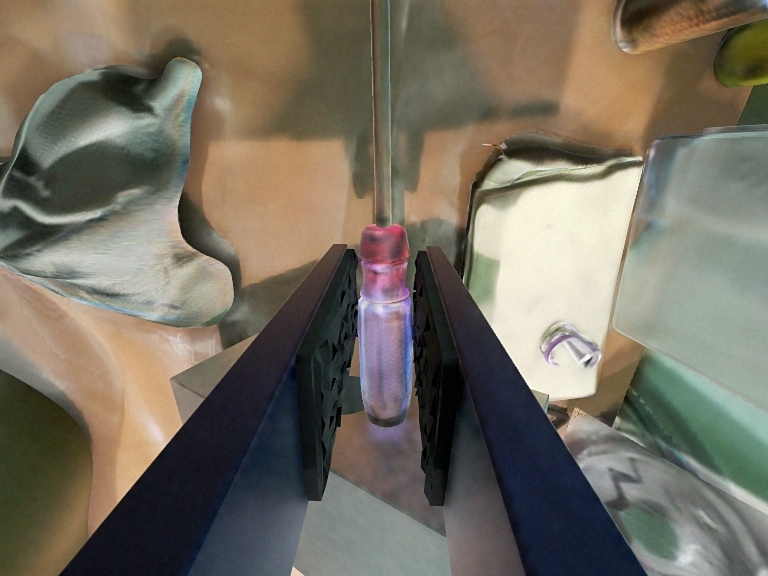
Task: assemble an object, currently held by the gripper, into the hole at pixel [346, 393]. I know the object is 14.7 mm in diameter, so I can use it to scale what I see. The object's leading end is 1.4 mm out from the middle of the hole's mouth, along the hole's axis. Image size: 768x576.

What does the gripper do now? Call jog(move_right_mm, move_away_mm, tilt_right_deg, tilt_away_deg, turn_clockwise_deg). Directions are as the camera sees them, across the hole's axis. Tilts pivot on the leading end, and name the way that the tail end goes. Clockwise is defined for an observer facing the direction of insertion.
jog(-12.3, 13.5, 0, 0, 0)
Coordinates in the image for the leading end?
x=386, y=415
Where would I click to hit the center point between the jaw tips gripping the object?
x=385, y=294
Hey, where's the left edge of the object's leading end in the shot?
x=366, y=417
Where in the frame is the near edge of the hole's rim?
x=346, y=414
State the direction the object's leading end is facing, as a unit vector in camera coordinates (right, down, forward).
[0.02, 0.93, 0.36]
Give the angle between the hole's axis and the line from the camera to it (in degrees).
53
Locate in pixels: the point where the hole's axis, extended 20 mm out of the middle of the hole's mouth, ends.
x=342, y=341
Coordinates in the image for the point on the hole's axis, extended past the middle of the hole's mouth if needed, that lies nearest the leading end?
x=346, y=390
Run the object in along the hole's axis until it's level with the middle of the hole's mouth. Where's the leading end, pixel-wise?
x=387, y=419
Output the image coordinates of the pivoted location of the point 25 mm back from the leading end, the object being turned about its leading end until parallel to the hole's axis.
x=384, y=342
